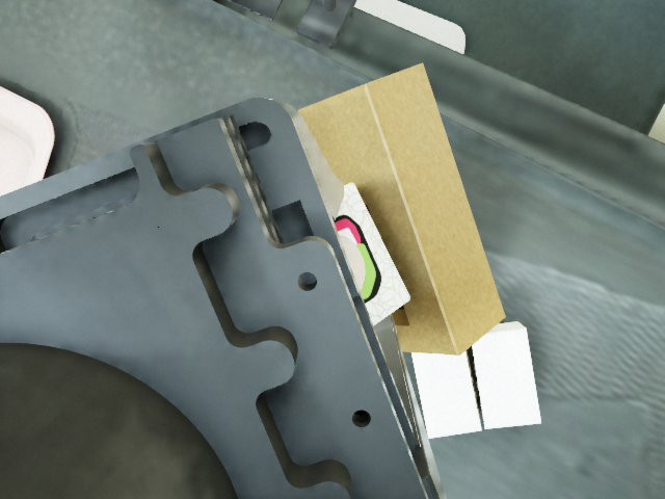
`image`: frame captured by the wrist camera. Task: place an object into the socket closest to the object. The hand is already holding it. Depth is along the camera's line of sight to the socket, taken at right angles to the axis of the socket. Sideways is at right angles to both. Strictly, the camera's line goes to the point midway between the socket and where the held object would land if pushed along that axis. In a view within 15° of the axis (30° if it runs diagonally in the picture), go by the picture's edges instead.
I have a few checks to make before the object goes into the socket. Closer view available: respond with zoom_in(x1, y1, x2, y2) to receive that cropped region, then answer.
zoom_in(220, 70, 530, 380)
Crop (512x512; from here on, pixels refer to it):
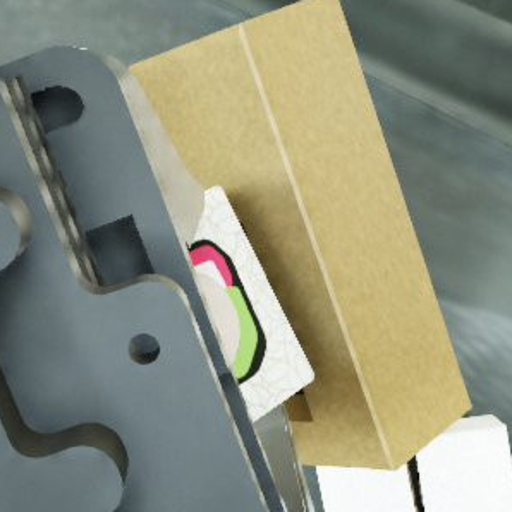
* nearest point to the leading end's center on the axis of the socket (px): (222, 334)

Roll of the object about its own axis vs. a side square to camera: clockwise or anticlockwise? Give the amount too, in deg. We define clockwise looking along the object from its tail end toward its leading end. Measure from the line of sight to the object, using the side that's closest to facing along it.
6.1 degrees clockwise
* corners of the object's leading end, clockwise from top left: (150, 219), (219, 183), (316, 378), (240, 397)

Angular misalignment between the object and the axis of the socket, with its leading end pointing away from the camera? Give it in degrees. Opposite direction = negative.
1.1
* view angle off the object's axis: 49.8 degrees
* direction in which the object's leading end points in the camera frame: [0.68, -0.39, 0.62]
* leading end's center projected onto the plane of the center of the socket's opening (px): (243, 288)
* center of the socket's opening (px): (235, 327)
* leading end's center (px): (230, 296)

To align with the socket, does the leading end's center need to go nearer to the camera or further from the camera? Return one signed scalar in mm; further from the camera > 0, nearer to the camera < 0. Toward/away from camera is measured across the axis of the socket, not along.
8

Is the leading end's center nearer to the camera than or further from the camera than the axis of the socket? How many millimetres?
8 mm nearer

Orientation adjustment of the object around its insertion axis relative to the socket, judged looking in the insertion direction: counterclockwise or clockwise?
clockwise

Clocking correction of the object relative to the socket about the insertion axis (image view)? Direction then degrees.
CW 10.0 deg
